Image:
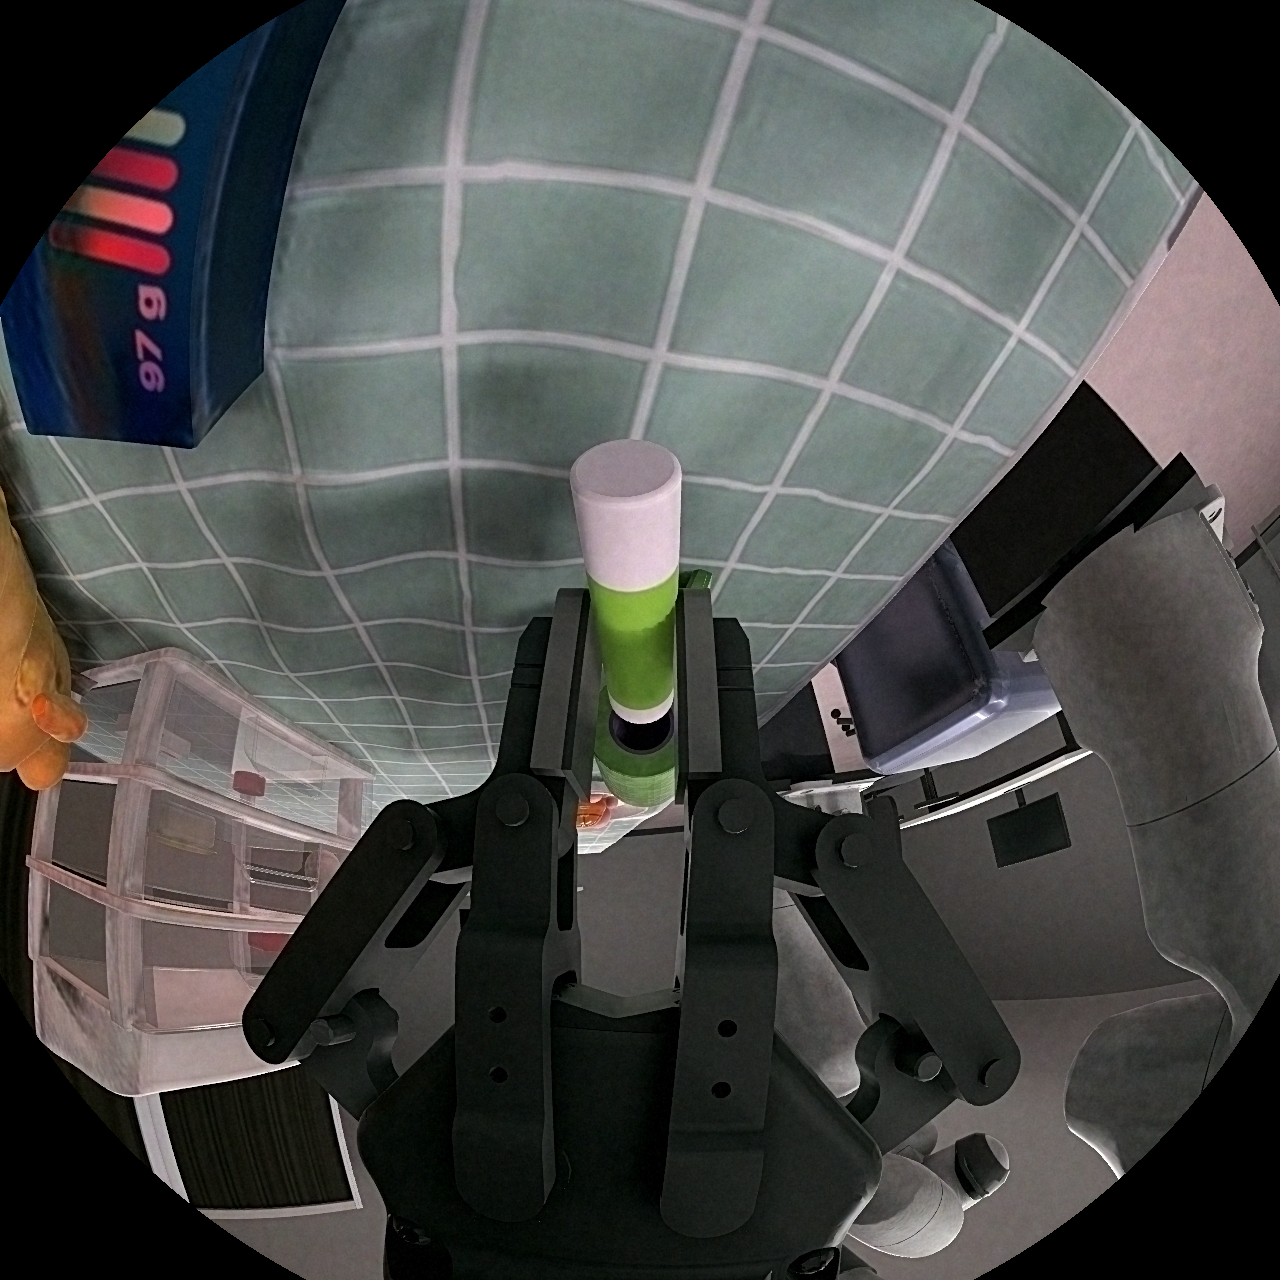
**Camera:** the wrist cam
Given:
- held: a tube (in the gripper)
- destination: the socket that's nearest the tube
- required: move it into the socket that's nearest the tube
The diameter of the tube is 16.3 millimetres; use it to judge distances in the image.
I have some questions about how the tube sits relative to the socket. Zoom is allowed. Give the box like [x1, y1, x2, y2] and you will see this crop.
[470, 520, 780, 830]
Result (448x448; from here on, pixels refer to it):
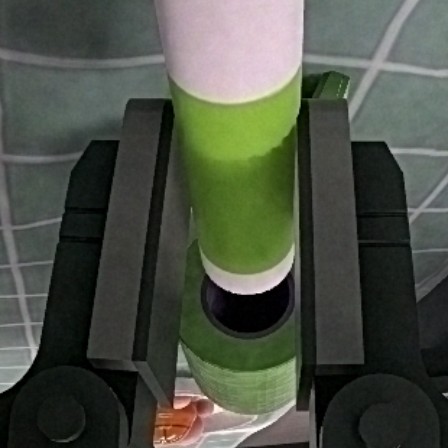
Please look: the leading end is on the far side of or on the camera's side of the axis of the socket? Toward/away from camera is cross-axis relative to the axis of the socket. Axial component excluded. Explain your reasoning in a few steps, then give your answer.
Leading end at (247, 254), socket at (248, 293)
Gap along the axis ≈ 25.7 mm
Pushed straight in, it lands at (250, 302)
Its miss has a component of 9.0 px towards the camera
Scale that way ≈ 4.46 px/mm
Offset = 9.0 / 4.46 = 2.0 mm
Final answer: Camera's side
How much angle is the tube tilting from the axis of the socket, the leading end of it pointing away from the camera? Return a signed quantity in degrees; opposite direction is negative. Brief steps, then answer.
Leading end at (247, 254)
50 mm back along its center line: (233, 57)
If it were straight, that would be at (239, 84)
The difference has a component of 29.0 px away from the camera
At about 6.68 px/mm, that's 29.0 / 6.68 = 4.3 mm
Its back end leans asin(4.3 / 50) = 5° that way, so its leading end points towards the camera
Final answer: -5
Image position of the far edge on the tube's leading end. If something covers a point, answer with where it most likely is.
(245, 214)
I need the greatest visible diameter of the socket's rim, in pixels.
83 px
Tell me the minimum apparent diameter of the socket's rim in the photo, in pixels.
77 px
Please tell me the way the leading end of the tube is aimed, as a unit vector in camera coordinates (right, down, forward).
[0.04, 0.57, 0.82]
